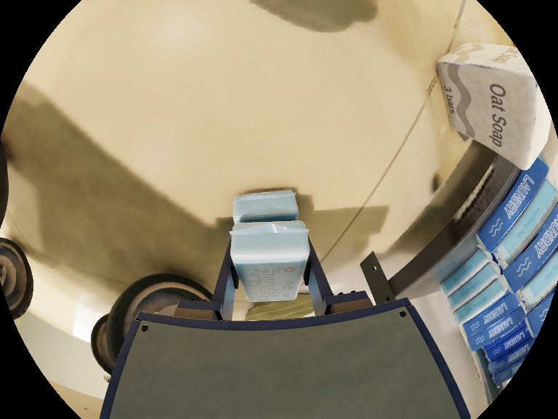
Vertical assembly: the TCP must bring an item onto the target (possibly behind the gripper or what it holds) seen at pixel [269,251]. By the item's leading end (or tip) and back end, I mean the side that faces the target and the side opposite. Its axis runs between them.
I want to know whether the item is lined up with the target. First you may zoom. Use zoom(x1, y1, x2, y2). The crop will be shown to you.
zoom(210, 180, 340, 310)
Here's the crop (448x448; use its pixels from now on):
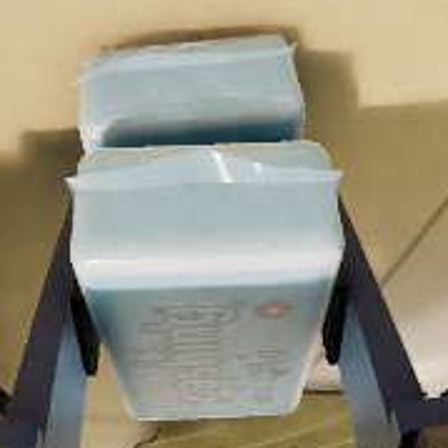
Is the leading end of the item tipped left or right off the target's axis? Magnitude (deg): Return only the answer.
right, 4.1°
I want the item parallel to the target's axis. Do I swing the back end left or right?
right
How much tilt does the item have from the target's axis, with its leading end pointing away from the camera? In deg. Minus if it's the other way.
-4.0
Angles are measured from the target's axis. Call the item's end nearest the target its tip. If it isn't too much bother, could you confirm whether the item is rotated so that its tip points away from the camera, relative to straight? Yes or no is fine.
No
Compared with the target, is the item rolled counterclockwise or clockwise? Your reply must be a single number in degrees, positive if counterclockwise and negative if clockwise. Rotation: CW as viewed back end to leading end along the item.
-1.9
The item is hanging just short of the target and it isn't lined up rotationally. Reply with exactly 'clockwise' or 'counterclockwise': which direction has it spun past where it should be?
clockwise
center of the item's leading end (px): (206, 259)
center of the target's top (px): (204, 248)
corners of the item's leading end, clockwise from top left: (83, 143), (321, 135), (286, 330), (132, 337)
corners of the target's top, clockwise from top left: (82, 132), (302, 108), (287, 322), (139, 340)
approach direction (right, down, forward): [-0.14, -0.67, 0.73]
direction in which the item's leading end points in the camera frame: [-0.07, -0.72, 0.69]
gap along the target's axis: 5.8 mm
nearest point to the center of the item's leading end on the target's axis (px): (207, 266)
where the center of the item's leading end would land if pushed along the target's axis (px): (204, 241)
